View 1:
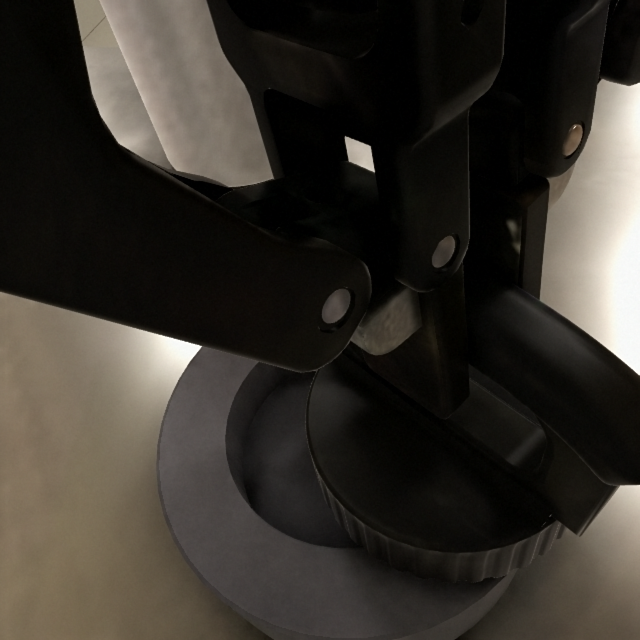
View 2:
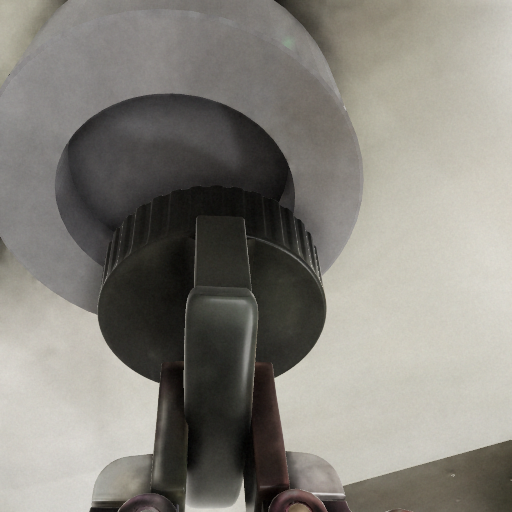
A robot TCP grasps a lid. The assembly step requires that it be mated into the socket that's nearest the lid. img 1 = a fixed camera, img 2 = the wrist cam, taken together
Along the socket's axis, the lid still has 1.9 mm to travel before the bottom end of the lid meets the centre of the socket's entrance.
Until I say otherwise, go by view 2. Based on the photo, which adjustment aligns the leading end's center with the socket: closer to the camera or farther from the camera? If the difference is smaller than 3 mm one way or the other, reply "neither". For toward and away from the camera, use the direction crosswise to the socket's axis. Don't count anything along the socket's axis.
Closer
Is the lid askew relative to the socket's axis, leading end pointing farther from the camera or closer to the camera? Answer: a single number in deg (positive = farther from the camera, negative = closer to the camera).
1
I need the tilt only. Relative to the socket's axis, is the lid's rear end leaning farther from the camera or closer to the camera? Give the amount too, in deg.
1° closer
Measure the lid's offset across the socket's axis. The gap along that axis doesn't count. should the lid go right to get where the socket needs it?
no
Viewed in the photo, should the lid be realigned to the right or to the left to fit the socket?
Left
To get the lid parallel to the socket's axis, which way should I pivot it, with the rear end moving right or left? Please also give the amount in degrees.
1° left
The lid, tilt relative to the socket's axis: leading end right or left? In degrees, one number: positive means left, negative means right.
1
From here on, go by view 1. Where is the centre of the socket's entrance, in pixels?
[346, 421]
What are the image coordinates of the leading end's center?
[444, 446]
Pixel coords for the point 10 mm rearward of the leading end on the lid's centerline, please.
[445, 429]
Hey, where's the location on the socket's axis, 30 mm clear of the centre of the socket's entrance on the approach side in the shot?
[333, 365]
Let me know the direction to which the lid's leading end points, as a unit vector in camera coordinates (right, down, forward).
[0.15, 0.61, 0.78]
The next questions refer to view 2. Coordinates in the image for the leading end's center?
[213, 274]
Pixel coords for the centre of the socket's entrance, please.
[177, 205]
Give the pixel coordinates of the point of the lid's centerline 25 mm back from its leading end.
[214, 330]
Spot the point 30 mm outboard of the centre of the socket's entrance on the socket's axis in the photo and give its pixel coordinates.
[171, 272]
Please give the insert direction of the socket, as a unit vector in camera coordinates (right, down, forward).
[-0.06, -0.65, 0.76]
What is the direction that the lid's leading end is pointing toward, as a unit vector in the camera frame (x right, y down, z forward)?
[-0.07, -0.63, 0.77]
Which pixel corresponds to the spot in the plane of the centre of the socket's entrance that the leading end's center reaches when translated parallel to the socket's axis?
[213, 270]
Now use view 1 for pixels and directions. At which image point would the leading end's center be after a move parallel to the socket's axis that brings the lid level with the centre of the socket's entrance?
[444, 449]
